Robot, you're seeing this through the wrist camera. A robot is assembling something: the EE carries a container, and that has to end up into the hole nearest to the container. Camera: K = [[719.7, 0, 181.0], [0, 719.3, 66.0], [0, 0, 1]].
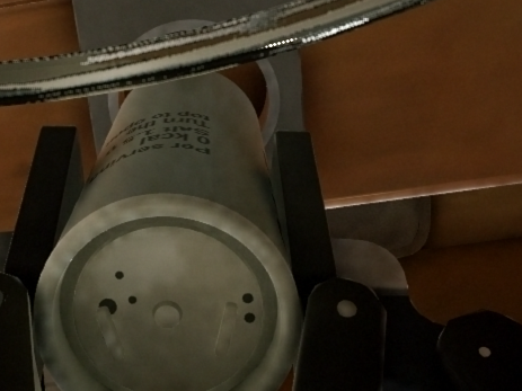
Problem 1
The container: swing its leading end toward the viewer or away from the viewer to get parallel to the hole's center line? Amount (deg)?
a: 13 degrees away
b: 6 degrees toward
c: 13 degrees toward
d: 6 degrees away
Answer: b

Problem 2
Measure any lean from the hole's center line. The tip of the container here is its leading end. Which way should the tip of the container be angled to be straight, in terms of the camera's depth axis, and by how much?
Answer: Toward the camera, 6°

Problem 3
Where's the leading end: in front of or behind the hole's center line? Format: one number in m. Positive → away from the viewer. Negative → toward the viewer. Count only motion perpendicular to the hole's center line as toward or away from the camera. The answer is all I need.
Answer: 0.0050

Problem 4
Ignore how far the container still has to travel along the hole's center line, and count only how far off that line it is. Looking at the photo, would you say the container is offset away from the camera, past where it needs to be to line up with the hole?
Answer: Yes

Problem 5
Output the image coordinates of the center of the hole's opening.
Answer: [193, 102]

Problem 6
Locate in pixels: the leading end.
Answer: [187, 135]

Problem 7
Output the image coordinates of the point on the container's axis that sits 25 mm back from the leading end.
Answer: [184, 166]

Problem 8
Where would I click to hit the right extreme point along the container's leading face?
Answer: [259, 143]

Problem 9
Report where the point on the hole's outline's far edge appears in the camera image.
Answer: [185, 170]

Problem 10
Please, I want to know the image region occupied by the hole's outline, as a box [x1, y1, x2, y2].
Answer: [118, 30, 269, 170]

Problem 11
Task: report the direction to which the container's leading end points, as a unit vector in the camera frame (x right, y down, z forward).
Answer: [0.04, -0.21, 0.98]

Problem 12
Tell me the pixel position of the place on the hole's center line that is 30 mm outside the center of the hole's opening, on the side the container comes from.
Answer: [188, 143]

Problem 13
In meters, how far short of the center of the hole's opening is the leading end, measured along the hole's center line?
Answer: 0.0135 m

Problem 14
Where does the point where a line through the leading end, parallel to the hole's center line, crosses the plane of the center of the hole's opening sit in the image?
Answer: [189, 117]
